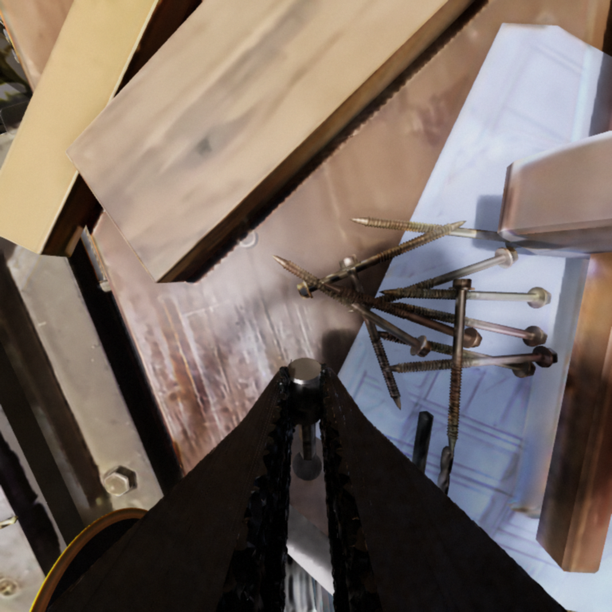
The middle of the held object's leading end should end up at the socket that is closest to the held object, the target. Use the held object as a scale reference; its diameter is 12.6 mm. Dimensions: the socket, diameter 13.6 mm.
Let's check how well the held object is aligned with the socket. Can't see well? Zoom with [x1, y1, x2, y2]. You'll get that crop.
[230, 360, 420, 550]
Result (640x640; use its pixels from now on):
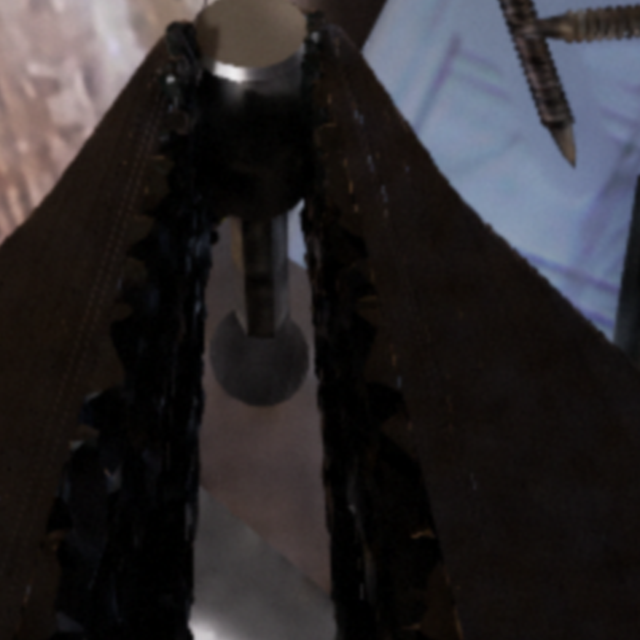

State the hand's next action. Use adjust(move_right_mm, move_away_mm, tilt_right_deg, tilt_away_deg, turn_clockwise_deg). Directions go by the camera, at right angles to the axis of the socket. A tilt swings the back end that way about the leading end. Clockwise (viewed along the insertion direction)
adjust(0.3, 3.4, 7, 1, 0)

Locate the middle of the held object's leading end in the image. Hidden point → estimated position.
(262, 318)

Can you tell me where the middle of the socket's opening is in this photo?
(259, 353)

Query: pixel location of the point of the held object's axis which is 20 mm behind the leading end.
(258, 210)

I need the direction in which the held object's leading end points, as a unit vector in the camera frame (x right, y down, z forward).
[0.03, 0.87, 0.48]

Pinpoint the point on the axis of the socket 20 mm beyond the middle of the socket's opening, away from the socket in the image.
(275, 259)

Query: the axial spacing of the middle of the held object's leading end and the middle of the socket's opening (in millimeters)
13.2

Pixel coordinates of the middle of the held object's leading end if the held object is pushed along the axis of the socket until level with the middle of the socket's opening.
(252, 379)
